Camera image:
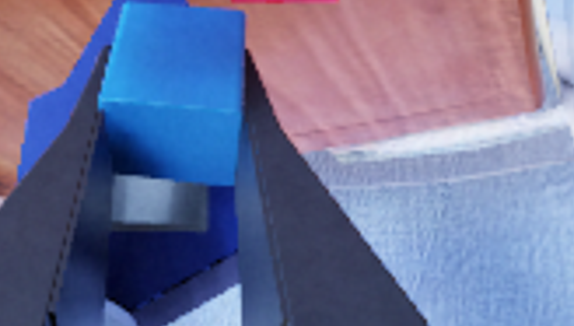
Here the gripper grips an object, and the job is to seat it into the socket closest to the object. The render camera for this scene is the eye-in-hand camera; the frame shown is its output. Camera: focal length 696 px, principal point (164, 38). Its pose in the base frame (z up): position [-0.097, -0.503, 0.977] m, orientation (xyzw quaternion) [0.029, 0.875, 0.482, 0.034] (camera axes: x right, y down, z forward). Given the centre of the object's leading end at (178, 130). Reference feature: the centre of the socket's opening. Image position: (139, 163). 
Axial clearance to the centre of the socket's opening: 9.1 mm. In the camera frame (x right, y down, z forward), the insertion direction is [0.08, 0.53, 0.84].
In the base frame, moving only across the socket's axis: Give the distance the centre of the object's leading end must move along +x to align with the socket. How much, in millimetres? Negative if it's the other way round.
10.6
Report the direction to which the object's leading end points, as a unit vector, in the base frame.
[0.05, 0.98, 0.18]
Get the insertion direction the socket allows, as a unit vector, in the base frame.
[0.00, 1.00, 0.00]
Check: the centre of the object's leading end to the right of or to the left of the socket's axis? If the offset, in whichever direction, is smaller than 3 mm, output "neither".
Right
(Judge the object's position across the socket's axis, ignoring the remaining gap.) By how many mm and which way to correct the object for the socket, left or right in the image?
11.4 mm left
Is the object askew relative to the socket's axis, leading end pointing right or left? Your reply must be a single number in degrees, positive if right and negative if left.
-5.5
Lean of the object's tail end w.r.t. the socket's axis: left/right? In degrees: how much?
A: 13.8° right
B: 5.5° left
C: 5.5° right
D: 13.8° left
C
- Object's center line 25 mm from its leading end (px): (177, 63)
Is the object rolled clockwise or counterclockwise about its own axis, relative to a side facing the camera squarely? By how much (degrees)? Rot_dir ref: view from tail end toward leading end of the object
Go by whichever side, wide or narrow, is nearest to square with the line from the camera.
Clockwise, 7.4°
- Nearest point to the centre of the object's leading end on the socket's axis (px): (134, 148)
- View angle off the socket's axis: 23.3°
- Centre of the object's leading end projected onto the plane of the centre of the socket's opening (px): (180, 145)
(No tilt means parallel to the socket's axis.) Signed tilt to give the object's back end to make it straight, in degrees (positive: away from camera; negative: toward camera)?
-9.4°
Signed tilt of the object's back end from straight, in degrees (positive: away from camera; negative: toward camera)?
+9.4°
